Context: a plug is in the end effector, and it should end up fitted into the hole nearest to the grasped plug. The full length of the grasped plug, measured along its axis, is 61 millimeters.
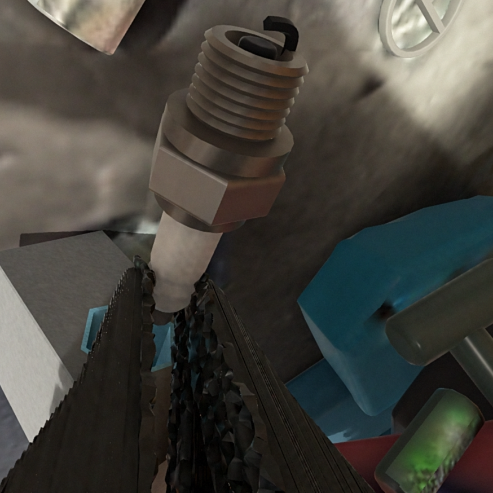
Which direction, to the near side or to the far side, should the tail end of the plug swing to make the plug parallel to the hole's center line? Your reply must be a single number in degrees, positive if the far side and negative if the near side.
9
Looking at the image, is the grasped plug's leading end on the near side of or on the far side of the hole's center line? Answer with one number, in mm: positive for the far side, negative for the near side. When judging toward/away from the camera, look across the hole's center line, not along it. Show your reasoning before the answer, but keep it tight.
Leading end at (158, 315), hole at (131, 335)
Gap along the axis ≈ 23.8 mm
Pushed straight in, it lands at (133, 386)
Its miss has a component of 47.0 px to the near side
Scale that way ≈ 3.17 px/mm
Offset = 47.0 / 3.17 = 14.8 mm
=> -14.8
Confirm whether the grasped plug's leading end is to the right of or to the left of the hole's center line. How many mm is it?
right, 4.6 mm
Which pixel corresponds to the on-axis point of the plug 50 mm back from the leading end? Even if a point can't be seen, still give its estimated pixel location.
(239, 97)
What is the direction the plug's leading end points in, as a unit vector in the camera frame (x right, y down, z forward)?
[-0.28, 0.73, 0.62]
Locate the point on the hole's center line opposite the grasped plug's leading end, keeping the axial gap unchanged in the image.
(151, 268)
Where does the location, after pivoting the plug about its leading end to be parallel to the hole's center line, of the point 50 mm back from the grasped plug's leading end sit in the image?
(238, 80)
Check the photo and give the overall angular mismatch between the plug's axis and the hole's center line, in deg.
9°
